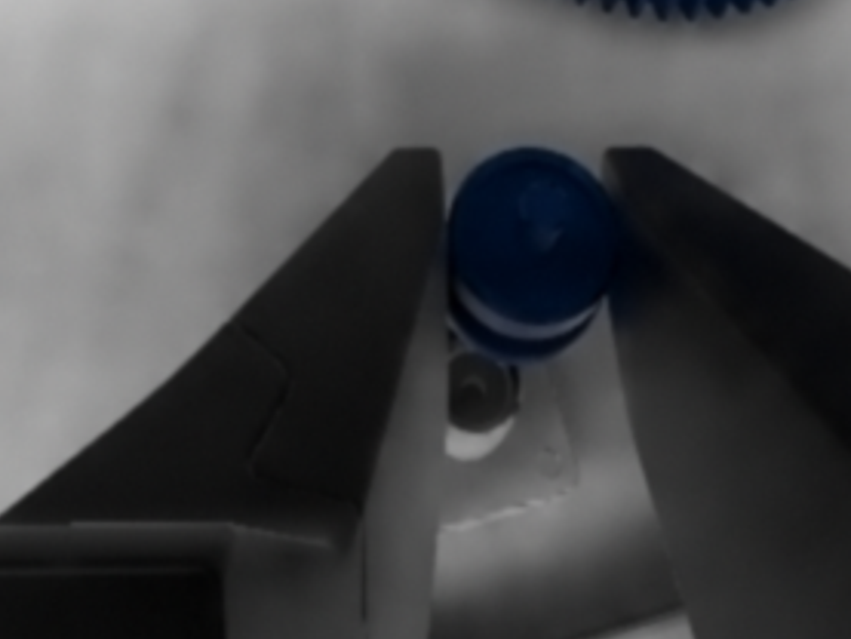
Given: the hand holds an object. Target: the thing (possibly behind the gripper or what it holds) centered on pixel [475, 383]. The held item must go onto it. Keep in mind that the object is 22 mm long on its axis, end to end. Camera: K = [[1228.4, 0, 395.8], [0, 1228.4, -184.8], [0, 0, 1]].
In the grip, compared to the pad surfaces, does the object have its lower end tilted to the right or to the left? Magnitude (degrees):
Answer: 1° left

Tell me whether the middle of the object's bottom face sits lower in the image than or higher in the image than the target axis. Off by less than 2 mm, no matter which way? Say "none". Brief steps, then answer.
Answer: Lower end at [517, 276], target at [475, 383]
Gap along the axis ≈ 2.3 mm
Pushed straight on, it lands at [514, 282]
Its miss has a component of 100.6 px toward the top of the picture
Scale that way ≈ 12.17 px/mm
Offset = 100.6 / 12.17 = 8.3 mm
=> higher

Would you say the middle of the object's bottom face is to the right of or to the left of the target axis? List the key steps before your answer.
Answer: Lower end at [517, 276], target at [475, 383]
Gap along the axis ≈ 2.3 mm
Pushed straight on, it lands at [514, 282]
Its miss has a component of 44.2 px to the right
Scale that way ≈ 11.43 px/mm
Offset = 44.2 / 11.43 = 3.9 mm
=> right

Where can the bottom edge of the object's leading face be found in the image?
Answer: [521, 366]

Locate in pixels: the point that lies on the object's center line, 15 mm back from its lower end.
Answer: [534, 232]

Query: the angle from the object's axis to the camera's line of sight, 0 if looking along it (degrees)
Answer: 14

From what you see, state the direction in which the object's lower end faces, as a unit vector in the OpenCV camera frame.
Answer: [-0.01, 0.54, 0.84]
